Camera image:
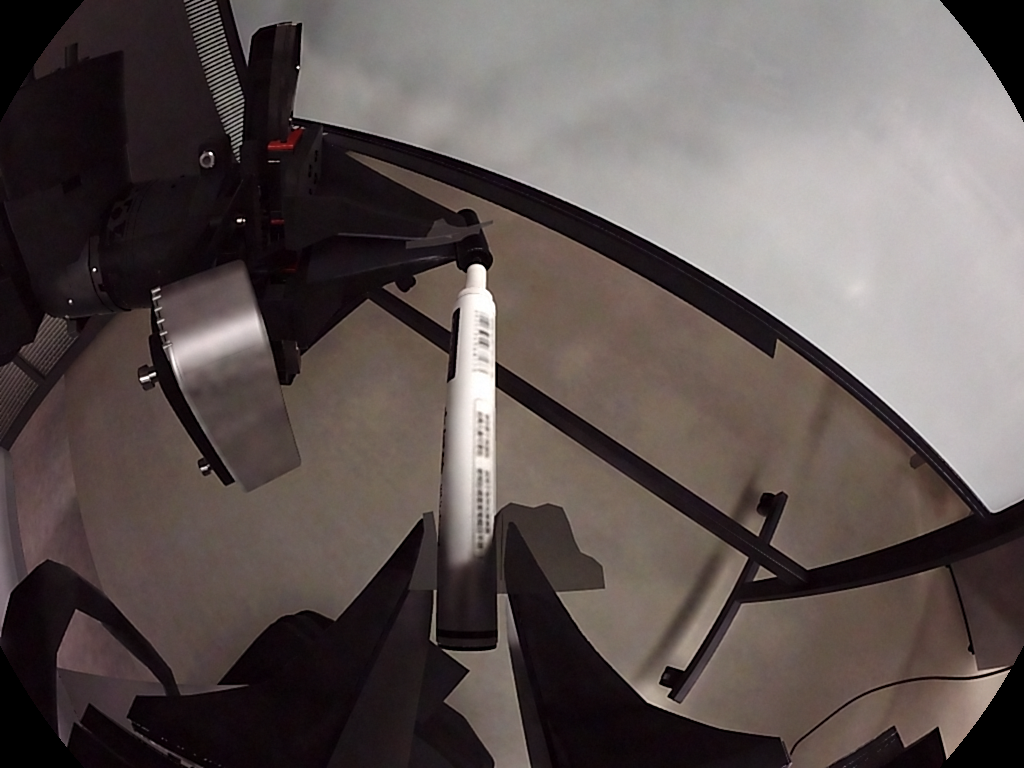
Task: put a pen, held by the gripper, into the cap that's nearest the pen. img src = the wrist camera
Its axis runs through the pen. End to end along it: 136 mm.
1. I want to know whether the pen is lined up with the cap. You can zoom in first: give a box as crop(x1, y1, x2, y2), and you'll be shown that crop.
crop(420, 200, 520, 300)
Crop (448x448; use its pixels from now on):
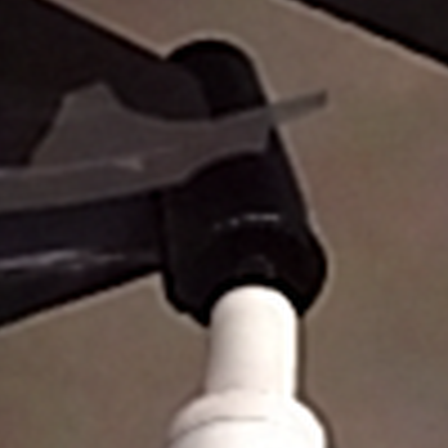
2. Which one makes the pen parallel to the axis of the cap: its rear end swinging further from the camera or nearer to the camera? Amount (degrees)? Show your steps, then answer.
If it were straight, the pen would be seen about 37° from end-on
It's seen about 41° from end-on
Its rear end leans 41 - 37 = 4° further from the camera, so its leading end points nearer to the camera
Answer: 4° nearer
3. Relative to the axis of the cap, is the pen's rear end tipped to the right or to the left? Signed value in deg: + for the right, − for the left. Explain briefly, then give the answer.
Leading end at (256, 259)
20 mm back along its center line: (246, 418)
If it were straight, that would be at (291, 401)
The difference has a component of 48.0 px to the left
At about 12.19 px/mm, that's 48.0 / 12.19 = 3.9 mm
Its rear end leans asin(3.9 / 20) = 11° that way, so its leading end points to the right
Answer: -11
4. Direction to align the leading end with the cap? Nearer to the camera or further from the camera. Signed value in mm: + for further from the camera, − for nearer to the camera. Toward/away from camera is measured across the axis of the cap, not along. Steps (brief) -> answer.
Leading end at (256, 259), cap at (251, 278)
Gap along the axis ≈ 3.1 mm
Pushed straight in, it lands at (251, 240)
Its miss has a component of 37.0 px nearer to the camera
Scale that way ≈ 8.55 px/mm
Offset = 37.0 / 8.55 = 4.3 mm
Answer: 4.3
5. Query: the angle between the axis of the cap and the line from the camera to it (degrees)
38
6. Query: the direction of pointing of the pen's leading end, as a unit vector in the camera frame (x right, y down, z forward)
[-0.02, -0.86, 0.51]
